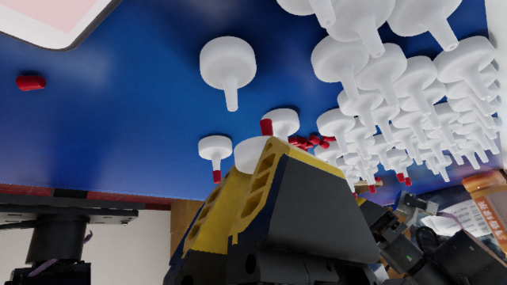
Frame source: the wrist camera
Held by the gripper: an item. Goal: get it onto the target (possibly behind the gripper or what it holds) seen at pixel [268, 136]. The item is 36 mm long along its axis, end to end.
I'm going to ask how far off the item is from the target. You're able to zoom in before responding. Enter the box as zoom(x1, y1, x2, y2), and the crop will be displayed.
zoom(220, 80, 320, 180)
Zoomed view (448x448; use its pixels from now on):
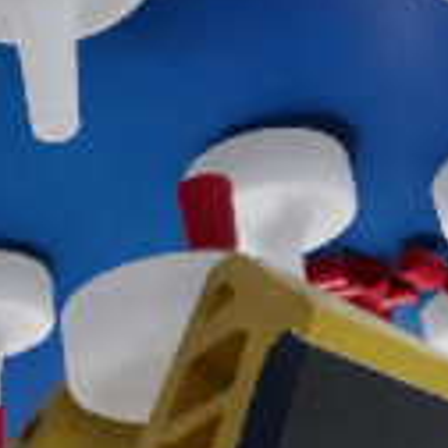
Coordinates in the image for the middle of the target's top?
[214, 253]
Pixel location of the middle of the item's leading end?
[178, 306]
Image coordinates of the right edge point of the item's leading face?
[295, 287]
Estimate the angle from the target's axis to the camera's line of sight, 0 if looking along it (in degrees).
63
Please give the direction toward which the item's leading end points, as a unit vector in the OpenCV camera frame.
[-0.12, -0.89, 0.44]
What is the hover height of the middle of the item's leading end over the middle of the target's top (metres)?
0.0071
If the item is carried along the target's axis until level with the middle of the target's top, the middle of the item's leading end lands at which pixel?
[171, 260]
